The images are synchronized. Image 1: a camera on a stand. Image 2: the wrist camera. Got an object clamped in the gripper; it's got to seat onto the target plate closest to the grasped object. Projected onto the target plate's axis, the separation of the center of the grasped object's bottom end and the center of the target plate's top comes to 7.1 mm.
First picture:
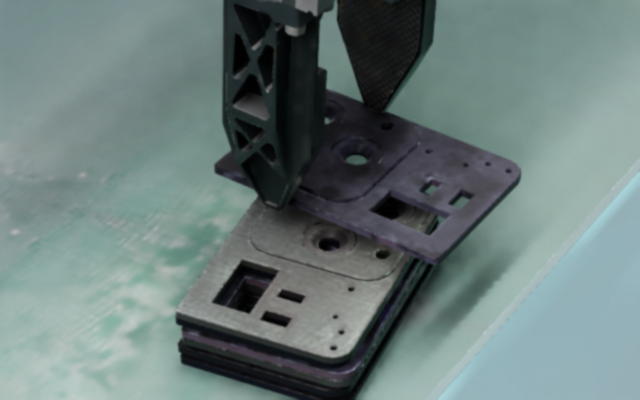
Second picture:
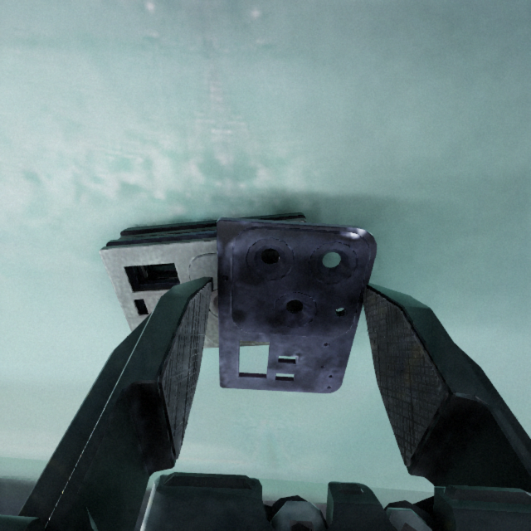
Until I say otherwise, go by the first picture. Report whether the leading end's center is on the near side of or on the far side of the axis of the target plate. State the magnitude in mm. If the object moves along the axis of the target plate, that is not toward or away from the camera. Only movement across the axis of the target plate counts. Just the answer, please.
12.6 mm to the far side
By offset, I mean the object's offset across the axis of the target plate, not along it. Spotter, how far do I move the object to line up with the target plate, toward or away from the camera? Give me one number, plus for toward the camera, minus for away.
+12.6 mm
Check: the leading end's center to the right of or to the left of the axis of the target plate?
right
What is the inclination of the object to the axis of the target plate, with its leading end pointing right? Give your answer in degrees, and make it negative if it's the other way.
-1
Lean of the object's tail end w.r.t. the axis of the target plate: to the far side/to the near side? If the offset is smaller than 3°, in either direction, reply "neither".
neither
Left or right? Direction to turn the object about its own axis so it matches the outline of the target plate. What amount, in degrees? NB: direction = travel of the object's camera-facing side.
10° right
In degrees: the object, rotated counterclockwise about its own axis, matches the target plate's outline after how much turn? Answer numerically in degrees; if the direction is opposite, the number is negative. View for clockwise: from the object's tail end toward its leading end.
10
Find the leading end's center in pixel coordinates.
[370, 172]
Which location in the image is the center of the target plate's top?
[343, 219]
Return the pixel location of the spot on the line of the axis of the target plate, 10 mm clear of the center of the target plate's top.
[343, 192]
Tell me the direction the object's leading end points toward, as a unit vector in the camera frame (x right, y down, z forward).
[-0.01, 0.79, 0.62]
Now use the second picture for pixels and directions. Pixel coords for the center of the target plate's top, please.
[249, 303]
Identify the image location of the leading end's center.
[287, 317]
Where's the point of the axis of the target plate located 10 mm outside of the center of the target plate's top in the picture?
[247, 320]
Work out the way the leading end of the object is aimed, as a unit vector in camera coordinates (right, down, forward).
[0.02, -0.49, 0.87]
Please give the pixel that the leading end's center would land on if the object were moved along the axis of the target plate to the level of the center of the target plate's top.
[287, 306]
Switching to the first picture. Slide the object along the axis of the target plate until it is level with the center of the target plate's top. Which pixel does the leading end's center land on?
[370, 192]
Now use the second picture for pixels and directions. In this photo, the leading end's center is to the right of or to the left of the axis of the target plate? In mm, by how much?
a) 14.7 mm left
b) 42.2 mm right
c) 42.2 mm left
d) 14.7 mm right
d
